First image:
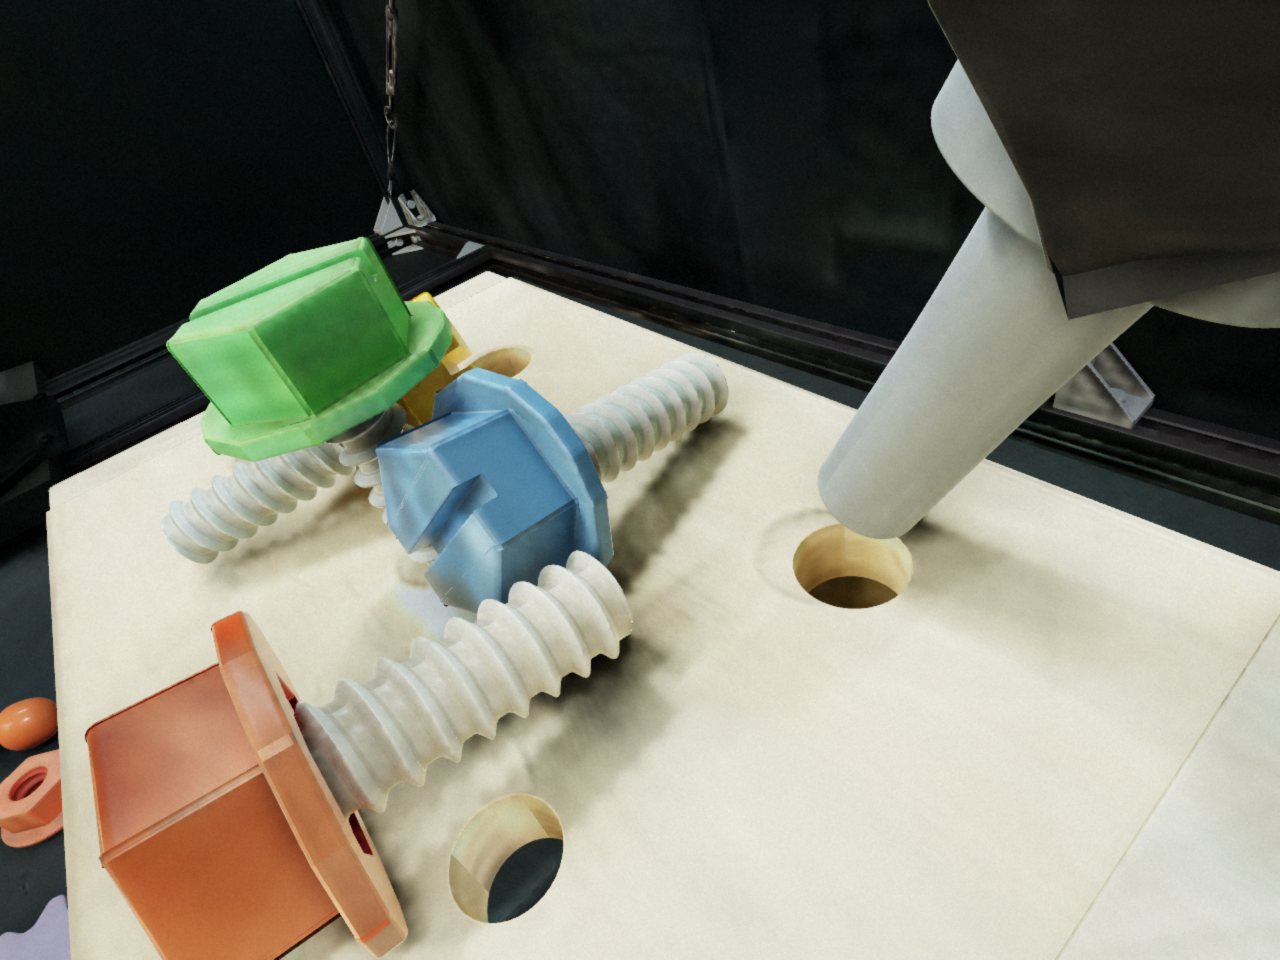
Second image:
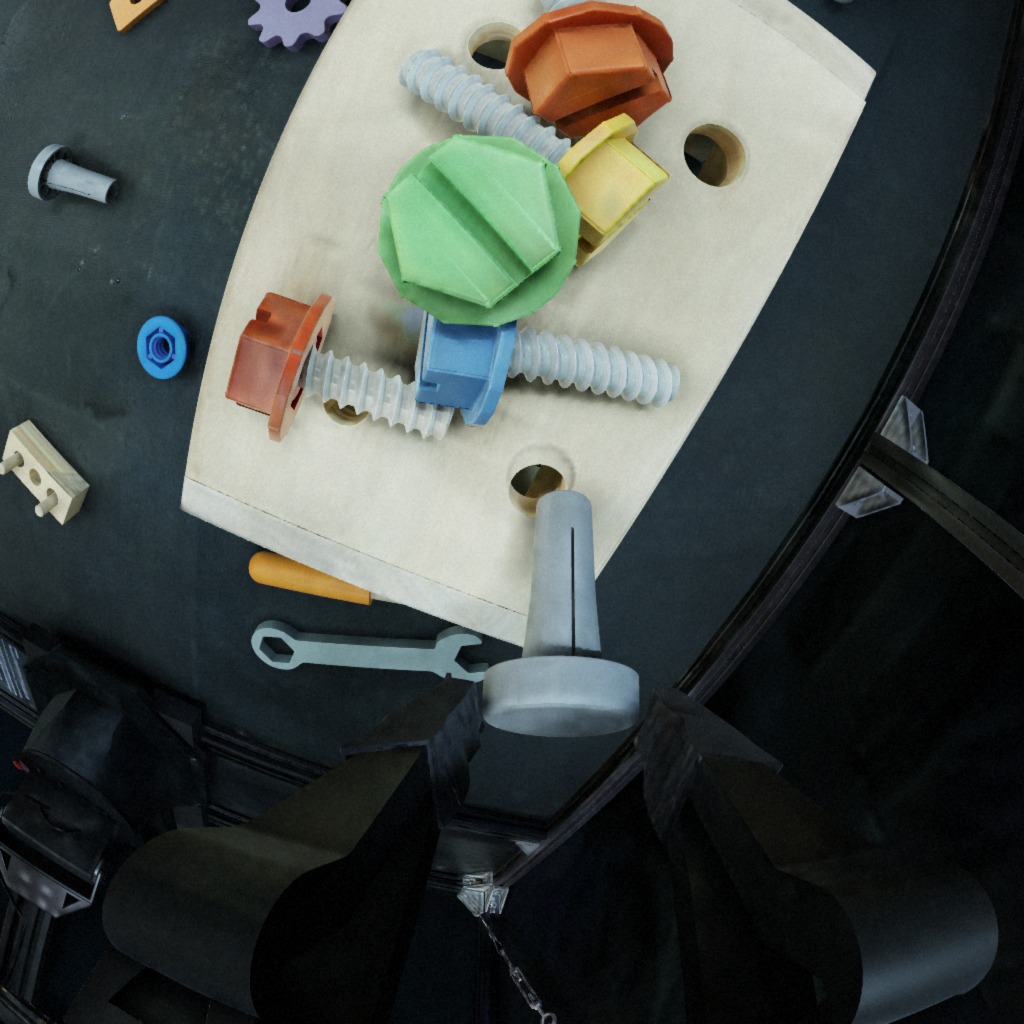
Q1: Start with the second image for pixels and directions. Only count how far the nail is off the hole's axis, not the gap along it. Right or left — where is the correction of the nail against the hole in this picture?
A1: Left
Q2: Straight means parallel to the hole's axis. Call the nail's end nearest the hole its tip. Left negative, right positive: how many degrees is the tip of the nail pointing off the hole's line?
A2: 8.9°
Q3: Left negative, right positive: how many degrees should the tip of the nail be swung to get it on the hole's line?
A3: -8.9°
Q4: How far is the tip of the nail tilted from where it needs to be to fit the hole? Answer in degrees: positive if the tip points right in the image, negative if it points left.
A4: +8.9°
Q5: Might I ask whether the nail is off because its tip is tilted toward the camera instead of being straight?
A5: Yes
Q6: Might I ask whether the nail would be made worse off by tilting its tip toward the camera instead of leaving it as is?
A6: Yes
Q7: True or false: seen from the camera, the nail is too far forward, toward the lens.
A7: False
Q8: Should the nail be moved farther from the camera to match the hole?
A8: No
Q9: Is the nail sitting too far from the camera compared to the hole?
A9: Yes
